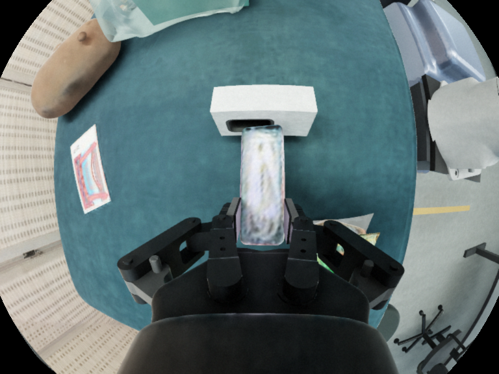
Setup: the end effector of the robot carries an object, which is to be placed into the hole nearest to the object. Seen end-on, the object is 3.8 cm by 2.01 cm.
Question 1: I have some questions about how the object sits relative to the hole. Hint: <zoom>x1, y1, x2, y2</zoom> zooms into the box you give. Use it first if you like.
<zoom>180, 70, 380, 270</zoom>
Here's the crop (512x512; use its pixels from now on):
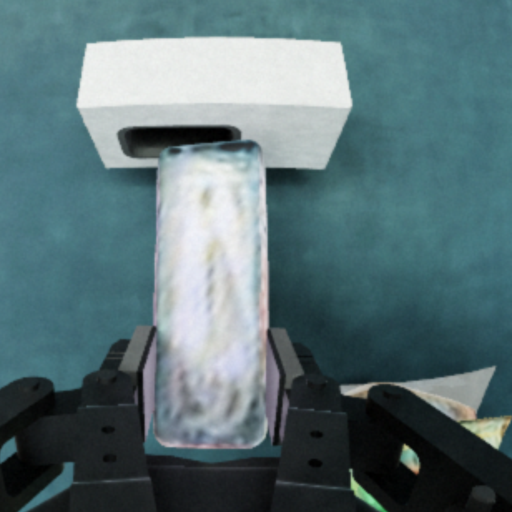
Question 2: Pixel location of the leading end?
[211, 151]
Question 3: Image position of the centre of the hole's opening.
[179, 142]
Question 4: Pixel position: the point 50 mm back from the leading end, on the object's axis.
[212, 282]
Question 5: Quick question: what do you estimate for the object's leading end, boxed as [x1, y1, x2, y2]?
[159, 134, 261, 166]
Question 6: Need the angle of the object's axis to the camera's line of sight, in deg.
59.8°
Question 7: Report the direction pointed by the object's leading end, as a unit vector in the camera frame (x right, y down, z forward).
[0.02, -0.98, 0.22]
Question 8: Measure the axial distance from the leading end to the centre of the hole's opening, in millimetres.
1 mm
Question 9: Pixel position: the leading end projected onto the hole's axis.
[179, 145]
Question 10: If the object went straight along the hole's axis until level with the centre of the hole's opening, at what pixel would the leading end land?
[211, 148]
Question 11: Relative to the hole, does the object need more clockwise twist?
Yes.
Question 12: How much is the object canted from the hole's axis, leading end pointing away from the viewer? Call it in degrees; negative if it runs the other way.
0.9
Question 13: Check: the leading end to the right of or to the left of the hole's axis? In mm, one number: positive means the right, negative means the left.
12
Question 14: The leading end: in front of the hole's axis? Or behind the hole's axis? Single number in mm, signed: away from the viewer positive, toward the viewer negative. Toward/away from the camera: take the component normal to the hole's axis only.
4
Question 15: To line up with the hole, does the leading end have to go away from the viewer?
No
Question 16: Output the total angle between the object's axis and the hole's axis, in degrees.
1.0°
